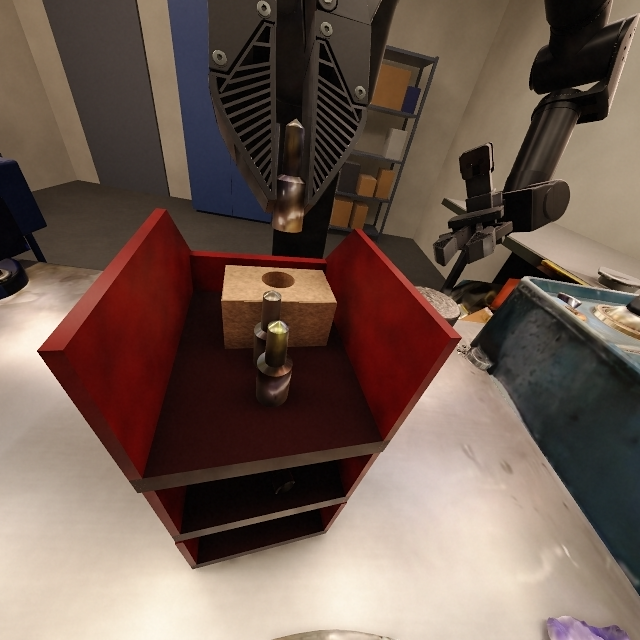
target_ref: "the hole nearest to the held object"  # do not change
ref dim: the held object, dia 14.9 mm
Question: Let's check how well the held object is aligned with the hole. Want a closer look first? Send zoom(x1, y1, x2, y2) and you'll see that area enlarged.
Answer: zoom(160, 20, 430, 290)
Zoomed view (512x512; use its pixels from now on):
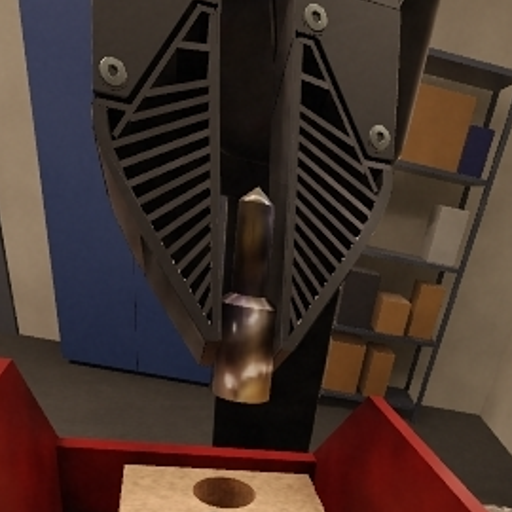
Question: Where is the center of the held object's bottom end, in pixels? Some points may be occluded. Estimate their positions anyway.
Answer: [241, 394]
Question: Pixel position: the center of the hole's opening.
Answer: [224, 492]
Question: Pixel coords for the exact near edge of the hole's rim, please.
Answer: [222, 508]
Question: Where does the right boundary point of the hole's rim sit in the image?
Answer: [255, 495]
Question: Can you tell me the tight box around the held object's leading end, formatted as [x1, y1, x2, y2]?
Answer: [212, 387, 268, 403]
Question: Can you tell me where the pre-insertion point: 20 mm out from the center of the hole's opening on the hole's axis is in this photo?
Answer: [230, 427]
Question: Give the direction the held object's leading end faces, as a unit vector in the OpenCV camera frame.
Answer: [-0.15, 0.83, 0.53]
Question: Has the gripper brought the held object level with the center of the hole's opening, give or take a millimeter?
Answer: No
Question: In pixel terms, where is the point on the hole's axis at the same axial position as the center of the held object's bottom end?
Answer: [232, 400]
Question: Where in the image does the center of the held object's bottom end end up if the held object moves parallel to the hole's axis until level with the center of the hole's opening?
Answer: [232, 484]
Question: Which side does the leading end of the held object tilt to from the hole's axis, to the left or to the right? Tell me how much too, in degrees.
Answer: Right, 0.8°
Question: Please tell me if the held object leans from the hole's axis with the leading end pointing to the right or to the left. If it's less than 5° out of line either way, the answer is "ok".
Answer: ok
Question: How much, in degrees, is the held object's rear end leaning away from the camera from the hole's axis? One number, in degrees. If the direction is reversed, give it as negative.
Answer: 5.5
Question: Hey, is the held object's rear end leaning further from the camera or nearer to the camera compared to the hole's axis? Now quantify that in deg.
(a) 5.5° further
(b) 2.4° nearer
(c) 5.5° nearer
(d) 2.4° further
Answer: a
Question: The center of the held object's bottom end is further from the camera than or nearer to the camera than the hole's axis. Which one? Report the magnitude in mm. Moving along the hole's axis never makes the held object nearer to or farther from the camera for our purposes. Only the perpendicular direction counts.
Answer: Further, 5 mm
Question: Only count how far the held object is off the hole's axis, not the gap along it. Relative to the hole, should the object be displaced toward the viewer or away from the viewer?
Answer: Toward the viewer
